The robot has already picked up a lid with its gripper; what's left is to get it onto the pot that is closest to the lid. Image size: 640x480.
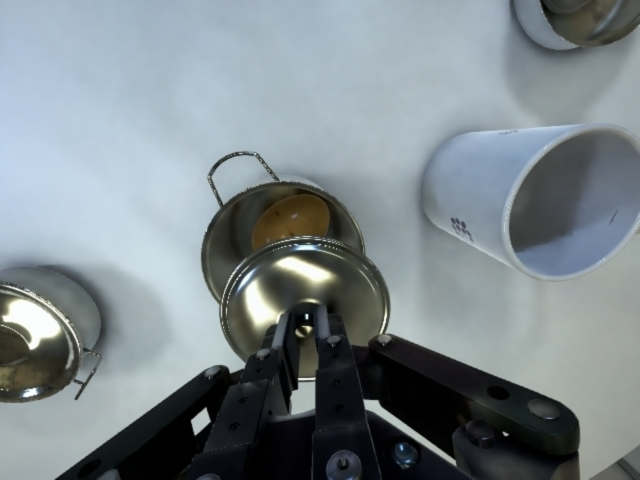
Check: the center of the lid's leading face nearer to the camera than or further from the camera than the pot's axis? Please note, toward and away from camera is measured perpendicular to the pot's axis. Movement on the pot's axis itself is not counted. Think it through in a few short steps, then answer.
Leading end at (306, 315), pot at (285, 263)
Gap along the axis ≈ 14.0 mm
Pushed straight on, it lands at (304, 303)
Its miss has a component of 40.9 px further from the camera
Scale that way ≈ 1.5 px/mm
Offset = 40.9 / 1.5 = 27.3 mm
Answer: further
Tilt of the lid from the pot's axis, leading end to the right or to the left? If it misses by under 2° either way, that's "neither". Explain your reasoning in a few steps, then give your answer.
Leading end at (306, 315)
10 mm back along its center line: (306, 326)
If it were straight, that would be at (307, 326)
The difference has a component of 1.0 px to the left
At about 1.86 px/mm, that's 1.0 / 1.86 = 0.5 mm
Its back end leans asin(0.5 / 10) = 3° that way, so its leading end points to the right
Answer: right
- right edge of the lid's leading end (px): (390, 310)
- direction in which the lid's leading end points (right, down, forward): [-0.06, -0.34, 0.94]
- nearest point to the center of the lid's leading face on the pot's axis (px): (285, 273)
